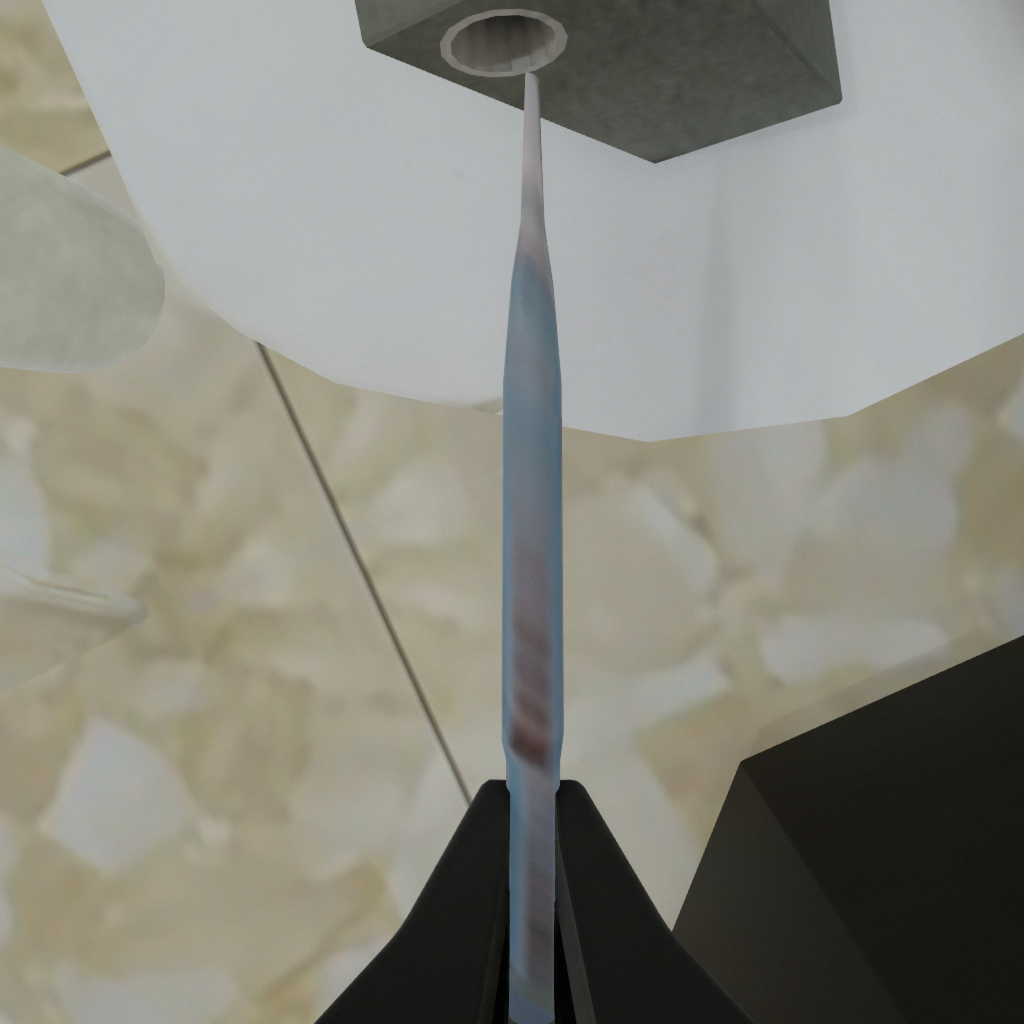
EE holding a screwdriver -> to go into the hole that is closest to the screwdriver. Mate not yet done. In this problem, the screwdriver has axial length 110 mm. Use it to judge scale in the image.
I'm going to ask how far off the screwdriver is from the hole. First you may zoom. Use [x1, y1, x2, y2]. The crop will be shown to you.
[390, 0, 910, 520]
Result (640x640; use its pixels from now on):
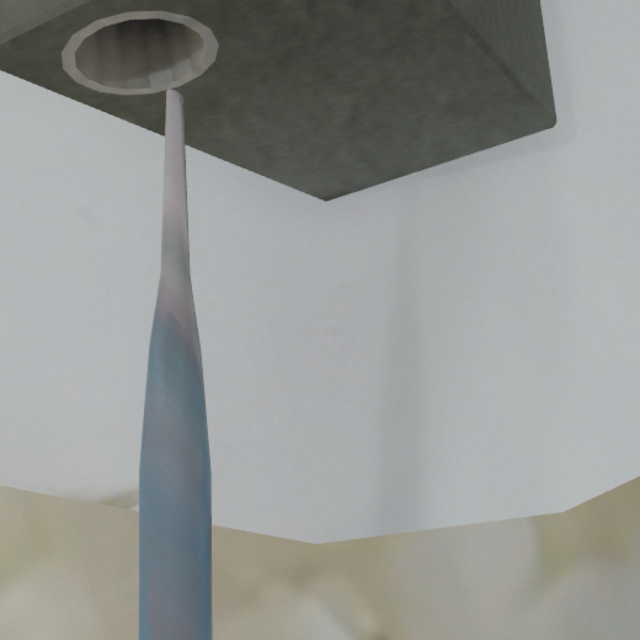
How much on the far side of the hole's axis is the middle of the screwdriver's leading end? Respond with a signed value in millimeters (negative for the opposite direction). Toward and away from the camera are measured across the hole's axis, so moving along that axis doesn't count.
-1
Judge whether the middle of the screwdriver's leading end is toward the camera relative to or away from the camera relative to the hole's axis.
toward
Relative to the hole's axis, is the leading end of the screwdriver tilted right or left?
right
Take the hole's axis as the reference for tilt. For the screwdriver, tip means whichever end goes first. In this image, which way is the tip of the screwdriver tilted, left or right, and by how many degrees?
Right, 10.4 degrees
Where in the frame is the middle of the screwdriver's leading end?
(175, 94)
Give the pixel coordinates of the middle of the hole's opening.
(141, 56)
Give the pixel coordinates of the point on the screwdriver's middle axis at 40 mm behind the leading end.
(174, 561)
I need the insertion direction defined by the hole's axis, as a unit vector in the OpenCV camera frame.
[-0.18, -0.98, -0.10]
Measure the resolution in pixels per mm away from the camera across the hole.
4.7
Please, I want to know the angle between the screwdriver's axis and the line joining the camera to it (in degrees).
70.2 degrees
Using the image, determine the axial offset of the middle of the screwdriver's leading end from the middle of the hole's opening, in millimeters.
4 mm
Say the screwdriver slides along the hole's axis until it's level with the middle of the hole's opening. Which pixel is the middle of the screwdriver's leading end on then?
(166, 44)
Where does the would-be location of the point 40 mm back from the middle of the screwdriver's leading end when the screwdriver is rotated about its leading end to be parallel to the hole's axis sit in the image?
(255, 554)
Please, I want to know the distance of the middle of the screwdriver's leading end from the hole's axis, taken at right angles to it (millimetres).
3 mm
